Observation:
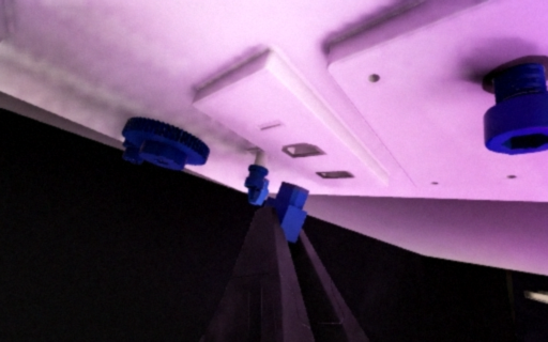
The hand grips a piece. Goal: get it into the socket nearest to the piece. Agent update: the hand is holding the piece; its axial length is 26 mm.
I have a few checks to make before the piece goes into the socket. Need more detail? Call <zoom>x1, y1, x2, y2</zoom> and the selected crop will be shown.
<zoom>240, 120, 350, 230</zoom>
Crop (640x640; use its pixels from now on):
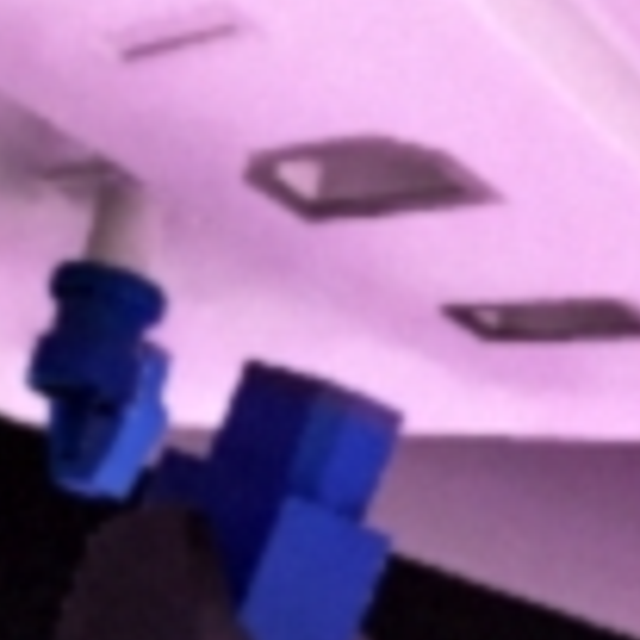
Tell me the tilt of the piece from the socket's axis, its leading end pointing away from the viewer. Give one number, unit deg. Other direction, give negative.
-9
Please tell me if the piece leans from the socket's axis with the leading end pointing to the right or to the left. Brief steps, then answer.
Leading end at [317, 383]
10 mm back along its center line: [275, 486]
If it were straight, that would be at [295, 490]
The difference has a component of 20.0 px to the left
At about 11.3 px/mm, that's 20.0 / 11.3 = 1.8 mm
Its back end leans asin(1.8 / 10) = 10° that way, so its leading end points to the right
Answer: right
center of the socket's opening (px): [357, 180]
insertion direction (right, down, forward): [0.23, -0.93, 0.29]
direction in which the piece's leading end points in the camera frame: [0.39, -0.92, 0.11]
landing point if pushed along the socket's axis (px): [358, 188]
